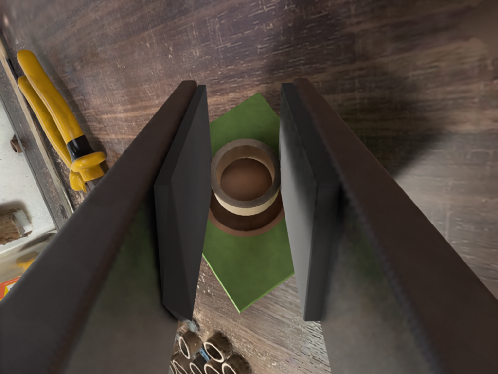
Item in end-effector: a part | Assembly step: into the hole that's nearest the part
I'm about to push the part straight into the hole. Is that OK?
Yes. It's lined up and straight, so slide it straight in.
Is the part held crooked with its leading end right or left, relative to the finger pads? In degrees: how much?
right, 0.5 deg
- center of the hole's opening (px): (245, 190)
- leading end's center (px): (246, 183)
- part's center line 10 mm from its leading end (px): (245, 173)
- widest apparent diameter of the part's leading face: 66 px
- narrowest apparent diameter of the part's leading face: 64 px
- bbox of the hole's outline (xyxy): [204, 151, 286, 231]
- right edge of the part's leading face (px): (279, 182)
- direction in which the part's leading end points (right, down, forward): [0.01, 0.26, 0.97]
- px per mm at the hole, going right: 3.2
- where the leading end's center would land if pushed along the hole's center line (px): (246, 185)
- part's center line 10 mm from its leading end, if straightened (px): (245, 174)
